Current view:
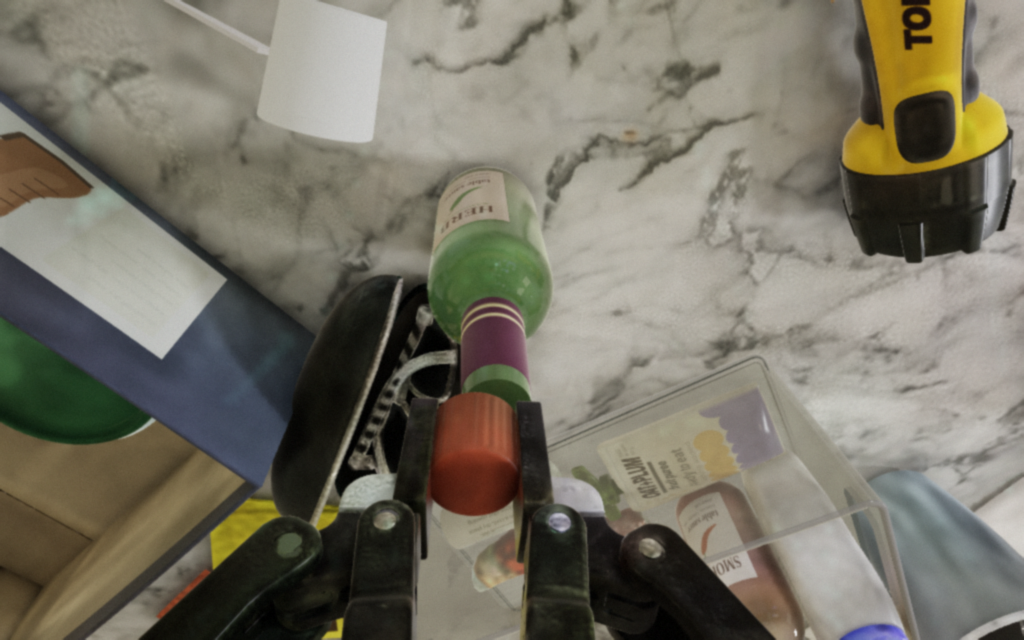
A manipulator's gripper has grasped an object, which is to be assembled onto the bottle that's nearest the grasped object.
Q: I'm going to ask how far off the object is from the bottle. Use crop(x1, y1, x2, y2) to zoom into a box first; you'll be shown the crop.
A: crop(400, 290, 620, 510)
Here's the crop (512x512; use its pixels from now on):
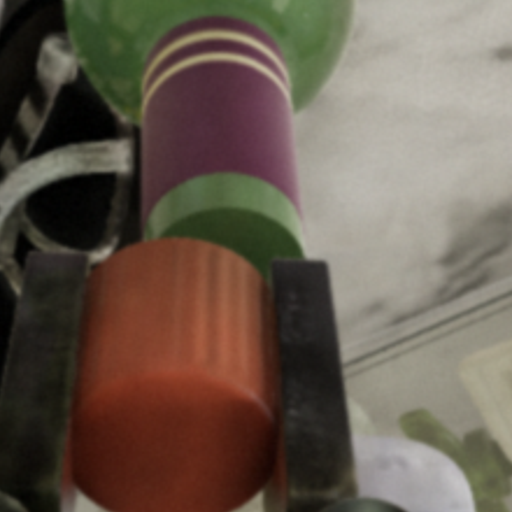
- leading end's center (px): (175, 316)
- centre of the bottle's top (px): (225, 275)
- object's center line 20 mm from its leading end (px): (171, 441)
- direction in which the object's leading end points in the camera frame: [-0.03, -0.51, 0.86]
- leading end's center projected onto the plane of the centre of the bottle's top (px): (175, 263)
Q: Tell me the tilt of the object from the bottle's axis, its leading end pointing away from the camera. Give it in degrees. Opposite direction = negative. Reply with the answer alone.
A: -1
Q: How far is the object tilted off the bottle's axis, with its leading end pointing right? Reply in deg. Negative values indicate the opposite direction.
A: +1
